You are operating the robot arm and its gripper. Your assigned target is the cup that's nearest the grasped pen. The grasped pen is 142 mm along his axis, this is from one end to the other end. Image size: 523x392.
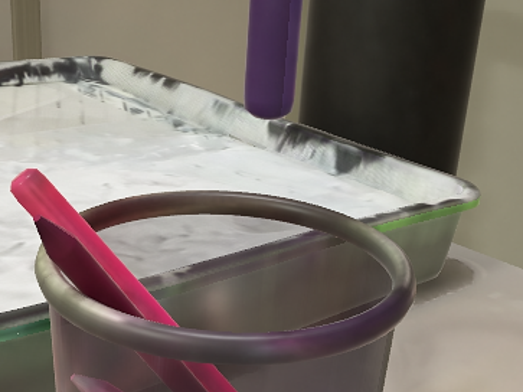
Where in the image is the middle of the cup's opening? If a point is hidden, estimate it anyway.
(229, 250)
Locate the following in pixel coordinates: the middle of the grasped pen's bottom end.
(267, 116)
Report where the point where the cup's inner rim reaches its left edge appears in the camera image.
(57, 239)
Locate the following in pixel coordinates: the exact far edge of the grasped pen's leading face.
(267, 110)
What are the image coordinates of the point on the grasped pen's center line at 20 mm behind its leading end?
(274, 25)
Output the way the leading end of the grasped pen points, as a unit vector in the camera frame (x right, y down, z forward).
[-0.08, 0.91, 0.41]
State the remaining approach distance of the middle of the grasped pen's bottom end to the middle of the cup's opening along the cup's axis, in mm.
35.0 mm
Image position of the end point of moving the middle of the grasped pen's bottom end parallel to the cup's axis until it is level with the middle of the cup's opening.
(257, 258)
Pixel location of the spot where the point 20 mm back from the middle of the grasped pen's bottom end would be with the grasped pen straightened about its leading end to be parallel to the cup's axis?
(273, 25)
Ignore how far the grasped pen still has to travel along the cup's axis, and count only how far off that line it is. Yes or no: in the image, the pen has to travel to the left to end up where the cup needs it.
Yes
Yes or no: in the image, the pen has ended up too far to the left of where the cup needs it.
No
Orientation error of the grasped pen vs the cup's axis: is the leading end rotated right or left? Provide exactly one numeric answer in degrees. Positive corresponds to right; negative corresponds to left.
-1
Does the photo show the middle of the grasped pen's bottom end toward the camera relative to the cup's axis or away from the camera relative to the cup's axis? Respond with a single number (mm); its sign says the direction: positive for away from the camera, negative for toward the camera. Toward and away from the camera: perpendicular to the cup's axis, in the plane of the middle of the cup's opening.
-3.9
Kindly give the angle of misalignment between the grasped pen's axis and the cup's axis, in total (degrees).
1°
